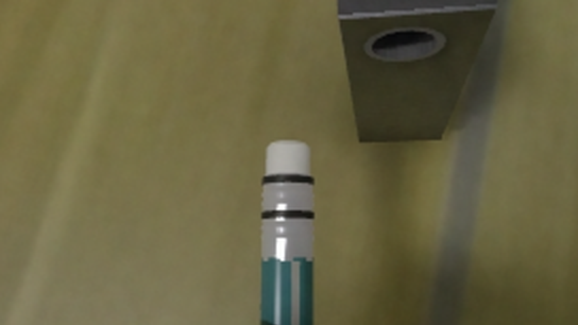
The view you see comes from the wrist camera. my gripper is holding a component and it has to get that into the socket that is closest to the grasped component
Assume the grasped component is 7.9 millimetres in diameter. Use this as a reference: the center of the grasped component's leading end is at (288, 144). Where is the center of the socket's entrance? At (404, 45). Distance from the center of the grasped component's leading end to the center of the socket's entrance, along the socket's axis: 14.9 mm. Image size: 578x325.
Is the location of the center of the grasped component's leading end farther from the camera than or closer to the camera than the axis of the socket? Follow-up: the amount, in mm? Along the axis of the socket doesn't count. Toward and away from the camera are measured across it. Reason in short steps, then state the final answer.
Leading end at (288, 144), socket at (404, 45)
Gap along the axis ≈ 14.9 mm
Pushed straight in, it lands at (288, 55)
Its miss has a component of 5.5 px farther from the camera
Scale that way ≈ 2.63 px/mm
Offset = 5.5 / 2.63 = 2.1 mm
So: 2.1 mm farther
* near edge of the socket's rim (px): (407, 30)
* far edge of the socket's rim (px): (401, 58)
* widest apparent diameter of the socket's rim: 66 px
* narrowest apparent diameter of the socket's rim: 27 px
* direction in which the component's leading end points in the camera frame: [0.00, -0.97, 0.23]
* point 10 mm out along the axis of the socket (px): (408, 106)
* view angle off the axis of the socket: 65°
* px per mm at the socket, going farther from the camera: 2.8
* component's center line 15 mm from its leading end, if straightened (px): (287, 243)
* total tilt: 3°
